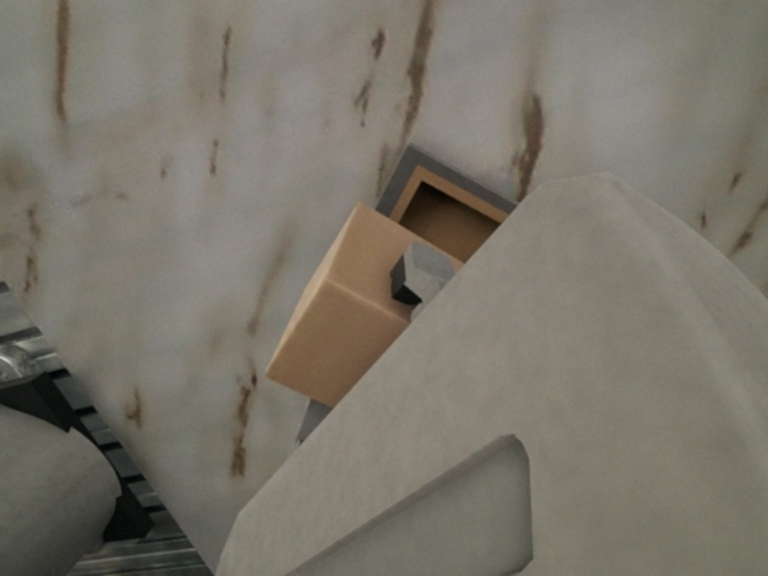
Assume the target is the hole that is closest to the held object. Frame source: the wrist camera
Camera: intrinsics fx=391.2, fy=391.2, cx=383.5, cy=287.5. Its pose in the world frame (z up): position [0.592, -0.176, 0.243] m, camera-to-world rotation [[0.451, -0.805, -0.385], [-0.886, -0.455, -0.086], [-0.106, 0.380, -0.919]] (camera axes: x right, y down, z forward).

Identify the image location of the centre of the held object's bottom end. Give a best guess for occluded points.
(383, 278)

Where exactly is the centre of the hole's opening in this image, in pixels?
(442, 257)

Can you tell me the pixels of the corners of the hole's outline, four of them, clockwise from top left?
(421, 179), (523, 235), (461, 326), (368, 278)

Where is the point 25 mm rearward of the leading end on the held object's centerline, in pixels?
(375, 311)

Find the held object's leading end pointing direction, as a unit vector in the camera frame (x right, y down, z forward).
[0.13, -0.60, 0.79]

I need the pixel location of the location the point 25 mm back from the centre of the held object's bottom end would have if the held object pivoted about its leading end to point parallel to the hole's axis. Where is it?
(376, 299)

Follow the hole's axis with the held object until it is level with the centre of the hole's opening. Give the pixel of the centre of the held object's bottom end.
(388, 259)

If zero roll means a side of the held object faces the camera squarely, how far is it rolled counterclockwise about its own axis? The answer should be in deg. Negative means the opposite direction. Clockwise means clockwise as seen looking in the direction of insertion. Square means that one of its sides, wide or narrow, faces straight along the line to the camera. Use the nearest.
-20

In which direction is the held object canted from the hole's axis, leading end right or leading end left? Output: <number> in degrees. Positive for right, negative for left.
+1

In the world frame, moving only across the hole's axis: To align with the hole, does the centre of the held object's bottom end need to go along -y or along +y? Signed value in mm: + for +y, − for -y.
-26.0

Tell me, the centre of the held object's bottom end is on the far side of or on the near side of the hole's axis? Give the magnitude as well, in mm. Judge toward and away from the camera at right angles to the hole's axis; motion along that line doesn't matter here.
4.0 mm to the far side

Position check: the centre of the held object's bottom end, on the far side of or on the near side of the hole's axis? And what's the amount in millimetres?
4.0 mm to the far side

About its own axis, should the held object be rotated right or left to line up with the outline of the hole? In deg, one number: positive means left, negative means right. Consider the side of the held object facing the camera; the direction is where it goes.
+5

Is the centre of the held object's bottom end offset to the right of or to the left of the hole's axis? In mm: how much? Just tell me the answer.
30.0 mm left

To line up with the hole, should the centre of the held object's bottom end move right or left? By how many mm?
30.0 mm right

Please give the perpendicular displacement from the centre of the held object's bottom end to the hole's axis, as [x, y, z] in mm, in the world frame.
[15.5, -26.0, 0.0]

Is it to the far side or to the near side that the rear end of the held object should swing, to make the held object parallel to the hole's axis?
Near side

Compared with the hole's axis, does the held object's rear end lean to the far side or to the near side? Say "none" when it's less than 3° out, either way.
Far side

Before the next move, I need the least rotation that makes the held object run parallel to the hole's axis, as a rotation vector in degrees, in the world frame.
[-5, 14, 0]

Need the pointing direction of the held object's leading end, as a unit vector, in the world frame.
[0.24, 0.09, -0.97]
